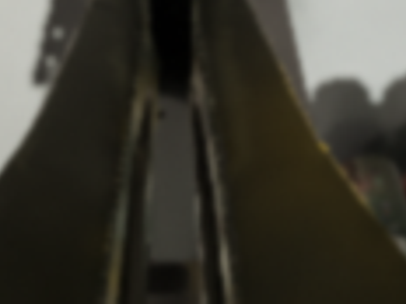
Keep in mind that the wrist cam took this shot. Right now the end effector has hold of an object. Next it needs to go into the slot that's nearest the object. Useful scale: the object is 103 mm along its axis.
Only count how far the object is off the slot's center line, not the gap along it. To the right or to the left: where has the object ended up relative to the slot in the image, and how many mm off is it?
To the right, 4 mm

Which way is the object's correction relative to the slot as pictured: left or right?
Left

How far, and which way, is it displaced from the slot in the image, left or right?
4 mm right
